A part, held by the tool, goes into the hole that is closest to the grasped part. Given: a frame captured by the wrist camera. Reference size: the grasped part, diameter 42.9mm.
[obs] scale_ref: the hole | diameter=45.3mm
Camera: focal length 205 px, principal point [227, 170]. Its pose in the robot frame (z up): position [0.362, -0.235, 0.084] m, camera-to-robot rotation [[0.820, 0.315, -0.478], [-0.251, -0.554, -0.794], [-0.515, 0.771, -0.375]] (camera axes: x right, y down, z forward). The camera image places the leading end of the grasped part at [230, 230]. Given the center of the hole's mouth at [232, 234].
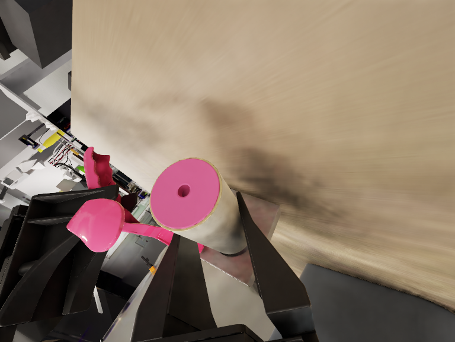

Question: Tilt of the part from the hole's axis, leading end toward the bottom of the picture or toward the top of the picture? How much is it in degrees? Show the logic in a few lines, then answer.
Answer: Leading end at [230, 230]
50 mm back along its center line: [213, 215]
If it were straight, that would be at [214, 208]
The difference has a component of 6.8 px toward the bottom of the picture
At about 1.24 px/mm, that's 6.8 / 1.24 = 5.5 mm
Its tail end leans asin(5.5 / 50) = 6° that way, so its leading end points toward the top of the picture
Answer: up, 6°

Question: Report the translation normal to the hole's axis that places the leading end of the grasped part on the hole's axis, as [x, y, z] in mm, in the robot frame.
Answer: [-5.0, 0.0, -1.5]

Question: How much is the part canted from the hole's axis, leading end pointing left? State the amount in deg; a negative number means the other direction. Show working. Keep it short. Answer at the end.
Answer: Leading end at [230, 230]
50 mm back along its center line: [213, 215]
If it were straight, that would be at [214, 208]
The difference has a component of 1.0 px left
At about 1.27 px/mm, that's 1.0 / 1.27 = 0.8 mm
Its tail end leans asin(0.8 / 50) = 1° that way, so its leading end points right
Answer: -1

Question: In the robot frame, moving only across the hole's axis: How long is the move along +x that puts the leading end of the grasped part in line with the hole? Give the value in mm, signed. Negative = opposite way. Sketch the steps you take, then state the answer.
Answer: Move right ≈ -3.4 mm, along [0.85, 0.00, -0.53]
Move toward the bottom of the picture ≈ -4.0 mm, along [0.53, 0.00, 0.85]
x: -3.4 × 0.85 + -4.0 × 0.53 = -5.0 mm
Answer: -5.0

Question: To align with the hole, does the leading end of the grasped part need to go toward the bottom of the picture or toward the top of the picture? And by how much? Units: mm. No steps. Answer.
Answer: up, 4.0 mm

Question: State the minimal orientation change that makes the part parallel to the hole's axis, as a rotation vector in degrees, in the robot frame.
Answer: [-6, 0, 3]
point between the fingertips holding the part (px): [213, 203]
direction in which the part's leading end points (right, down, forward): [0.27, 0.46, 0.85]

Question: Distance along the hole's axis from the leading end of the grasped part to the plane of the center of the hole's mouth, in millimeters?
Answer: Hard to tell from this far: about 18 to 42 mm. A closer look would help.
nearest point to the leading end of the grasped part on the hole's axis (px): [226, 226]
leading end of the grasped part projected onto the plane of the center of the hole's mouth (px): [235, 237]
